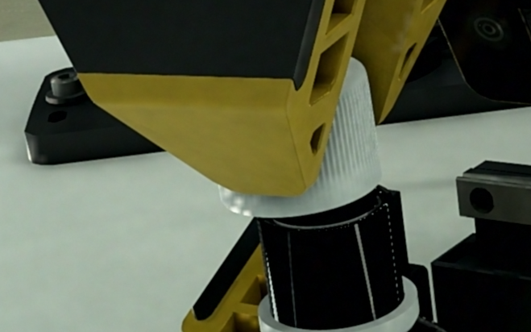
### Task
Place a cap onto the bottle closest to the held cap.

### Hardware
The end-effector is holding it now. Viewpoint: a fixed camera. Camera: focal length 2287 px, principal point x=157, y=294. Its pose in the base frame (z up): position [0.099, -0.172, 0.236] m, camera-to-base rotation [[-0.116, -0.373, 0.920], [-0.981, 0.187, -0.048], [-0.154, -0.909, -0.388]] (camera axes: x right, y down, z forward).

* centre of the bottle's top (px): x=324, y=205
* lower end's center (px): x=301, y=186
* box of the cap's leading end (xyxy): [221, 156, 381, 217]
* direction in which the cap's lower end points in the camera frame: [0.17, 0.91, 0.38]
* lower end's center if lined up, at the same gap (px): x=320, y=180
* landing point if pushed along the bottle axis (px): x=304, y=210
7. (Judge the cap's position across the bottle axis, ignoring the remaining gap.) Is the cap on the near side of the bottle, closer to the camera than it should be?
Yes
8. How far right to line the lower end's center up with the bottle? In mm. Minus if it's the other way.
3.4
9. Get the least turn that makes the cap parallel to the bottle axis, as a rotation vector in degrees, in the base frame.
[1, -1, 0]
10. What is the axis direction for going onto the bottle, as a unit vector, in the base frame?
[0.00, 0.00, -1.00]
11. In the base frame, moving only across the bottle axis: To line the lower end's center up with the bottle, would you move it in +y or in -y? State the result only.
-y
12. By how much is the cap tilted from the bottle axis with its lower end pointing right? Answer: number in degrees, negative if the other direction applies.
0.9
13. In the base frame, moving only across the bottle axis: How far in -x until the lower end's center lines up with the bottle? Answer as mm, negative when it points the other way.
-0.9
